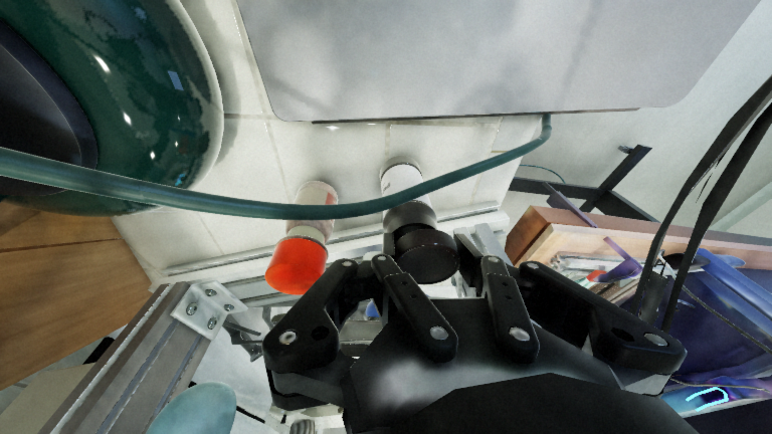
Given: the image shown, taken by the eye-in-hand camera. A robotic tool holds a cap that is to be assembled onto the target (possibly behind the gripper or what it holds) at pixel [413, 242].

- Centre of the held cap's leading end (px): (424,251)
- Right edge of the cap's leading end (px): (456,246)
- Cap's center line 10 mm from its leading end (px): (426,262)
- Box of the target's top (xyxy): [387, 223, 439, 259]
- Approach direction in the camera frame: [-0.06, -0.65, 0.76]
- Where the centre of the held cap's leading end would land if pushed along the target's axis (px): (422,241)
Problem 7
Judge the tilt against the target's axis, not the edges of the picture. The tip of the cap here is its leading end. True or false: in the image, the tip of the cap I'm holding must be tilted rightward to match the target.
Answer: False
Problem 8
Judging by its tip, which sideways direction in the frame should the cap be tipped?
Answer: Left
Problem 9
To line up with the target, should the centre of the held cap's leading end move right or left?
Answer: Left
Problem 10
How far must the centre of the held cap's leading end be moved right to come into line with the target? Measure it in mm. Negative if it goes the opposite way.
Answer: -6.4
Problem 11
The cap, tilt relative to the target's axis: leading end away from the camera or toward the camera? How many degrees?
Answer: Away, 1°
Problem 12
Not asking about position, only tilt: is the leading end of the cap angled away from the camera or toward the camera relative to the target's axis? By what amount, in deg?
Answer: Away, 1°
